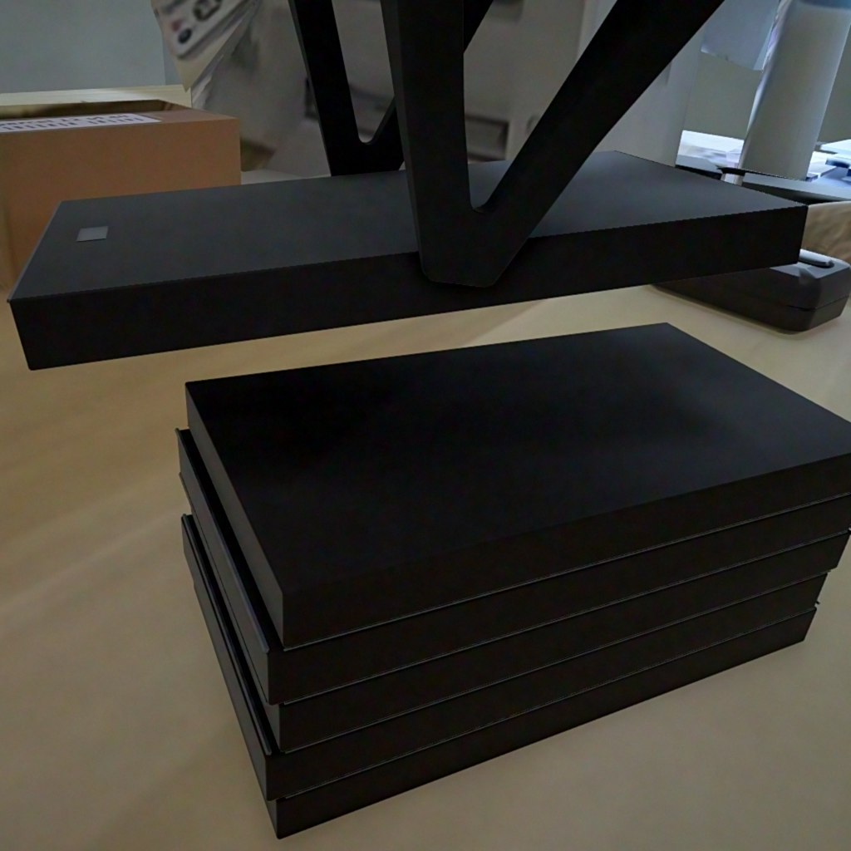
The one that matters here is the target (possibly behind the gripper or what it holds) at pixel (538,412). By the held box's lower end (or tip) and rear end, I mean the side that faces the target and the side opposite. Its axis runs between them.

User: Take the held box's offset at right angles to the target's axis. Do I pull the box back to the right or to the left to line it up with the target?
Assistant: right
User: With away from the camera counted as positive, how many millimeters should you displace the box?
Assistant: -9 mm
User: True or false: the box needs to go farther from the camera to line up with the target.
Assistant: False
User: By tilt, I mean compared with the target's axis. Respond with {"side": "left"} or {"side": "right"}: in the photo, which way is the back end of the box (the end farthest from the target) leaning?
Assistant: {"side": "left"}
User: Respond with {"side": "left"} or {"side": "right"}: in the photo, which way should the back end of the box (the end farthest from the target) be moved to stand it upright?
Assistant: {"side": "right"}
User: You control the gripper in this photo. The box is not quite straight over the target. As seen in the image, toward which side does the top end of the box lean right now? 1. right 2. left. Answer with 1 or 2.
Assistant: 2
